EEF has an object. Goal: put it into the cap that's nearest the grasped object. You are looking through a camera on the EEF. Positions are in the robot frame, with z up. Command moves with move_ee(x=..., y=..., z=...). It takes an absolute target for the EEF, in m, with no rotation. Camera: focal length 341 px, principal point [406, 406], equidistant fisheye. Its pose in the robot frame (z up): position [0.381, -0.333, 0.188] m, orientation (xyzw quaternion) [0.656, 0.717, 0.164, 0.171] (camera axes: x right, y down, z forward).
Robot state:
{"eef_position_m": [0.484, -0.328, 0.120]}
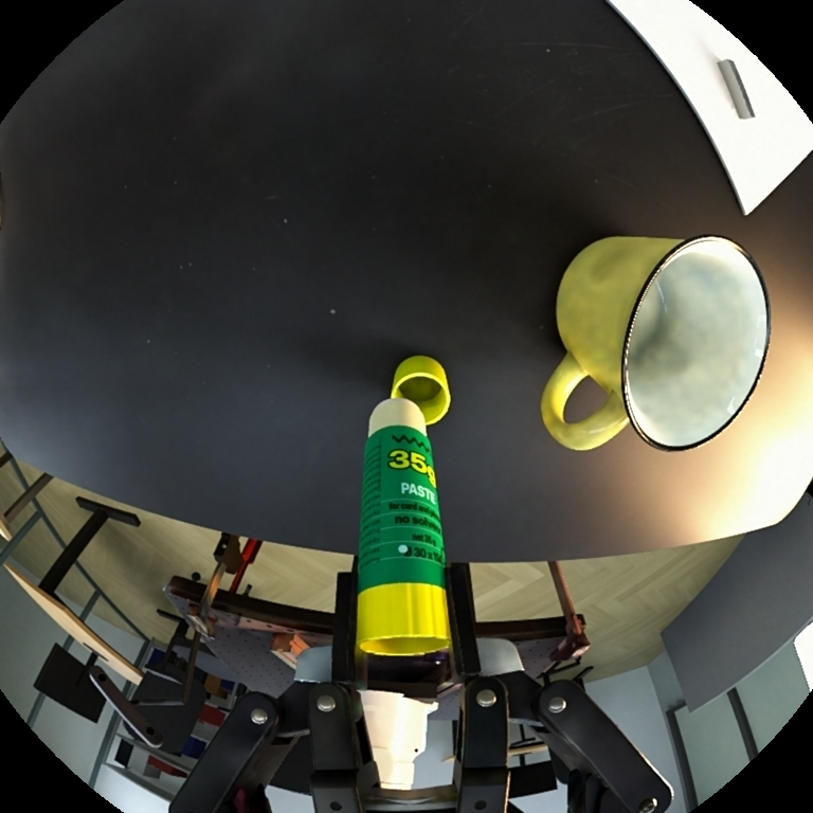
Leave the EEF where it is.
move_ee(x=0.484, y=-0.328, z=0.120)

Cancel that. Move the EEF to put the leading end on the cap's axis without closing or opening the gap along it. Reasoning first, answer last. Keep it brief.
Now at [0.484, -0.328, 0.120]
Move by [-0.006, 0.011, 0.000]
x: 0.484 - 0.006 = 0.478
y: -0.328 + 0.011 = -0.317
z: 0.120 + 0.000 = 0.120
Final answer: move_ee(x=0.478, y=-0.317, z=0.120)
